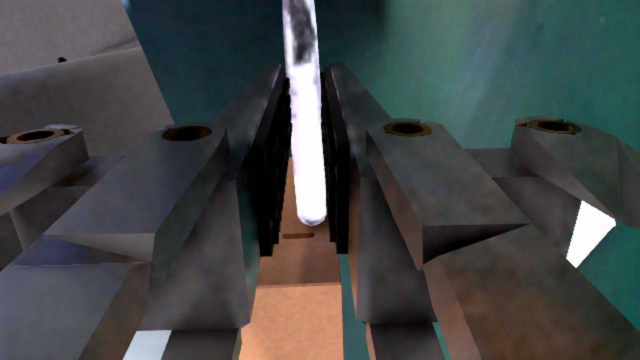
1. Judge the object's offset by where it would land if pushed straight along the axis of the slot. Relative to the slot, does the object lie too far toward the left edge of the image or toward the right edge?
It lies too far toward the right edge.
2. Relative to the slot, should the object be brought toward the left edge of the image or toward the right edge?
It should be brought toward the left edge.
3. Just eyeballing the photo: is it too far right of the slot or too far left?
It's too far right.
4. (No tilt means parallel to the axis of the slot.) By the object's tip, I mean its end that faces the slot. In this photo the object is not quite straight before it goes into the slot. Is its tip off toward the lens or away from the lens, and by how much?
Away from the lens, 11°
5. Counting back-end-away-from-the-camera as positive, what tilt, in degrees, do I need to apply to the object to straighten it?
11 degrees
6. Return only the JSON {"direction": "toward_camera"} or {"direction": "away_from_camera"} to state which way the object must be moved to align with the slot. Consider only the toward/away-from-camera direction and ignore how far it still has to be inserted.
{"direction": "toward_camera"}
